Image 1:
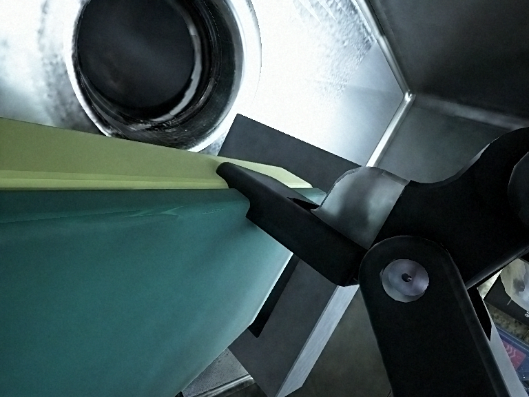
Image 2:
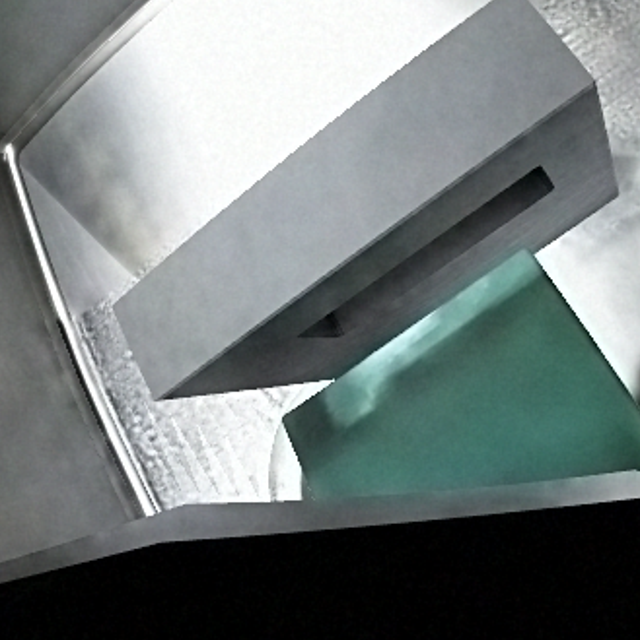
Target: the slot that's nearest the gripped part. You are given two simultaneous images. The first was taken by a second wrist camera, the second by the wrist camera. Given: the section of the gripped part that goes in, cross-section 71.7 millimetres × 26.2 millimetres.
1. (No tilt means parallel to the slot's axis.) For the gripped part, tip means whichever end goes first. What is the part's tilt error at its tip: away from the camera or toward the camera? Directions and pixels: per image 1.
The tip is off by 15° away from the camera.
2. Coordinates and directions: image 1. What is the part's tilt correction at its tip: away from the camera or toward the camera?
The tip needs 15° toward the camera.
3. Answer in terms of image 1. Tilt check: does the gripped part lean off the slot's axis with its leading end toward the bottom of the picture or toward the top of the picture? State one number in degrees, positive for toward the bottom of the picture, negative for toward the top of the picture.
-12
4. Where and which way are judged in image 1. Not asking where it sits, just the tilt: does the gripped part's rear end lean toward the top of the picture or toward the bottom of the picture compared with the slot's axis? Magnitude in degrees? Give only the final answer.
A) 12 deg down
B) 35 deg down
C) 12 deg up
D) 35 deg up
A
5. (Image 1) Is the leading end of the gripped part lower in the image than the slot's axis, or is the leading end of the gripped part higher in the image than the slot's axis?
Higher
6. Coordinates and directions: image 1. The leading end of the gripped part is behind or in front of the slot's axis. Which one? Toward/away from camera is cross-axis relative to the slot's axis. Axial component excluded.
In front
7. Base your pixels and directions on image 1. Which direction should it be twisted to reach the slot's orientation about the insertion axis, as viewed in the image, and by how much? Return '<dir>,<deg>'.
counterclockwise,3
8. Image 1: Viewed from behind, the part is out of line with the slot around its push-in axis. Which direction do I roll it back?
Counterclockwise
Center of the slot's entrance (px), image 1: (270, 265)
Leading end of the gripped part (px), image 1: (266, 246)
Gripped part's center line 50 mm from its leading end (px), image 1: (208, 273)
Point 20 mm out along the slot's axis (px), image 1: (246, 265)
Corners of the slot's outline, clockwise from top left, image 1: (283, 193), (322, 217), (257, 339), (226, 305)
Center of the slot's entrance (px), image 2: (429, 260)
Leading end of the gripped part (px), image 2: (418, 349)
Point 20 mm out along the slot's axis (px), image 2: (471, 328)
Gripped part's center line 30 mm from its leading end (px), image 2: (474, 453)
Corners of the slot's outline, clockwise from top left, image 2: (294, 338), (540, 164), (556, 188), (340, 337)
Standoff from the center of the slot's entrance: 17.9 mm
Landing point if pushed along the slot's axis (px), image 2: (382, 288)
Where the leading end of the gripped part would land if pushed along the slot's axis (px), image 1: (287, 247)
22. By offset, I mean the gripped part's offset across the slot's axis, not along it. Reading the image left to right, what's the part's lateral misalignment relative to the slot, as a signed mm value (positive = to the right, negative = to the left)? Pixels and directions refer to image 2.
-13.6 mm
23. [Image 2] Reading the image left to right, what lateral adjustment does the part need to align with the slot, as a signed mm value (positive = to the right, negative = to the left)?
+13.6 mm
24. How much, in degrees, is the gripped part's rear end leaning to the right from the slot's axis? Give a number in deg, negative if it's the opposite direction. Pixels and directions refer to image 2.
-1
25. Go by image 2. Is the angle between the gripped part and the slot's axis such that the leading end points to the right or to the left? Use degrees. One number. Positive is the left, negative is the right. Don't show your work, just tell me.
-1
